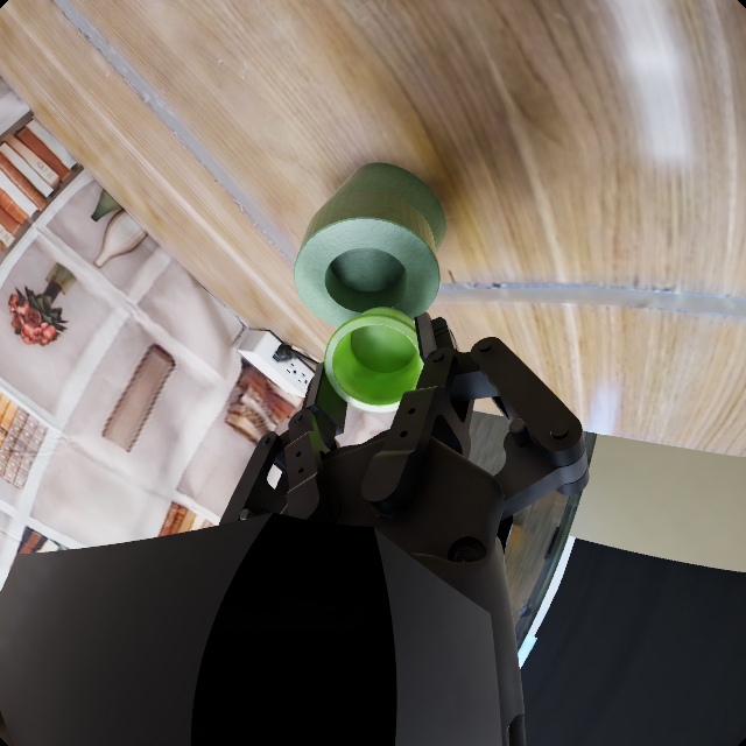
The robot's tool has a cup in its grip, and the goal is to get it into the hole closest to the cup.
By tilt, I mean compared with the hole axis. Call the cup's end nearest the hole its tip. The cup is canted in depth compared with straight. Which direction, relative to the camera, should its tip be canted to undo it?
Toward the camera
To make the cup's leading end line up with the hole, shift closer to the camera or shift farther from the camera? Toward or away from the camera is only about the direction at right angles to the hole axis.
Closer
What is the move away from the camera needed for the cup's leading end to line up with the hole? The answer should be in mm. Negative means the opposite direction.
-23.2
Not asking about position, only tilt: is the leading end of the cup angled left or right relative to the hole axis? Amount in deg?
6.6° right
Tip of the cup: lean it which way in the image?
Left
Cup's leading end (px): x=384, y=340
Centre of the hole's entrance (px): x=366, y=282
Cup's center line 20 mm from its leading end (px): x=380, y=354
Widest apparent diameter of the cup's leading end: 71 px
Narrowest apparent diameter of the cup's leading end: 66 px
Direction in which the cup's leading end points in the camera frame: [0.13, -0.44, 0.89]
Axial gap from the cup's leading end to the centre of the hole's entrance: 22.5 mm
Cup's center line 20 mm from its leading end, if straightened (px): x=383, y=368
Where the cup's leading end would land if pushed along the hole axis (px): x=384, y=313
